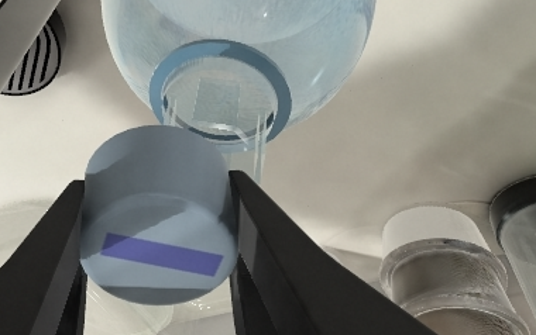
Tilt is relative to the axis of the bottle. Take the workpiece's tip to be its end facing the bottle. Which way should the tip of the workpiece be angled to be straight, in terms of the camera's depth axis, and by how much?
Toward the camera, 6°
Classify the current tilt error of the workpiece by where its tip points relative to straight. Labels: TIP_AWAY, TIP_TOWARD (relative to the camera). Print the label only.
TIP_AWAY
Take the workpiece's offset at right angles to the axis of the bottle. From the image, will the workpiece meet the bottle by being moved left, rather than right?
No
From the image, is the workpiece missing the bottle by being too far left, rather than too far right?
Yes
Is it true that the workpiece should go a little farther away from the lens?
No
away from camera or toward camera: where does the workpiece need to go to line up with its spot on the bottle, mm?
toward camera, 2 mm
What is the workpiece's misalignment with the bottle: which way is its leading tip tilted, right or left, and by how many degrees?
Left, 11 degrees
